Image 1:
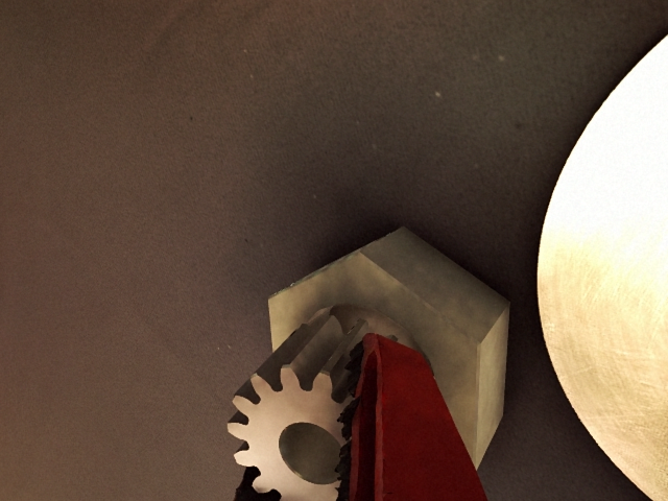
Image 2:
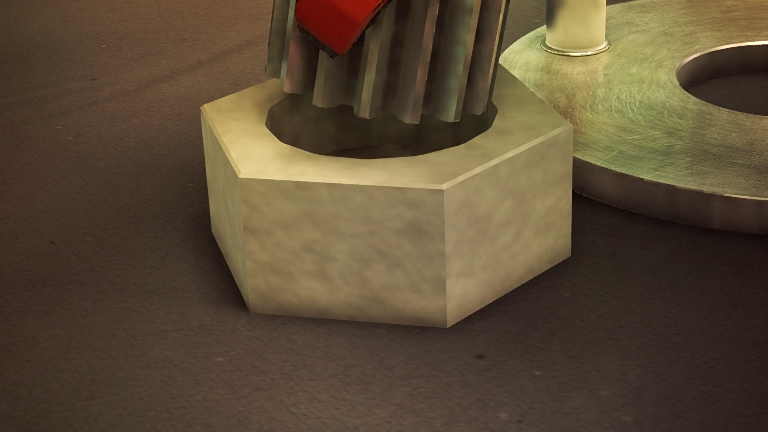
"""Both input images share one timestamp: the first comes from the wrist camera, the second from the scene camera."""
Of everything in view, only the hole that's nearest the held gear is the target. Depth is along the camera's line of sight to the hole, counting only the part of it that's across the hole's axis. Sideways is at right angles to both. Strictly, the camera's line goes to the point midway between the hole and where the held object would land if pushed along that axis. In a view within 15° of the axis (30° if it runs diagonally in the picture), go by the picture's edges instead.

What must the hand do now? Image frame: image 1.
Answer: Tilt the held gear's rear end 9° toward the top of the picture and 7° to the far side, pivoting on its leading end. Then slide it straight in.
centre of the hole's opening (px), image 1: (362, 379)
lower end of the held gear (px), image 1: (350, 389)
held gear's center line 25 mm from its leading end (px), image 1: (312, 452)
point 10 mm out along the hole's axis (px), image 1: (343, 398)
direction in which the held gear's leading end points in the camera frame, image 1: [0.36, -0.30, 0.88]
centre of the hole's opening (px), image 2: (381, 113)
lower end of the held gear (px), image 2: (378, 84)
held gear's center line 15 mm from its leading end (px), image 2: (390, 6)
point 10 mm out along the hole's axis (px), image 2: (379, 62)
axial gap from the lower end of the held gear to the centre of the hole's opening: 6 mm
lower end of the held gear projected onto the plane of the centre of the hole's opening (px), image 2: (379, 113)
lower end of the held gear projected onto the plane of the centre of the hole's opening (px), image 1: (361, 378)
